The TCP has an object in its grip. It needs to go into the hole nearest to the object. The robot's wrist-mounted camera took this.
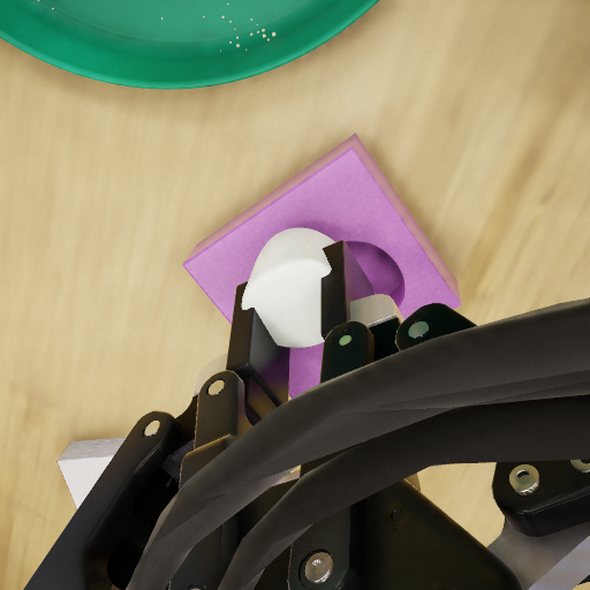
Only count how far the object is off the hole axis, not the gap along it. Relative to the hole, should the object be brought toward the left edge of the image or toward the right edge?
It should be brought toward the right edge.
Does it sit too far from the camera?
No.
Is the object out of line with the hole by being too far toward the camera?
Yes
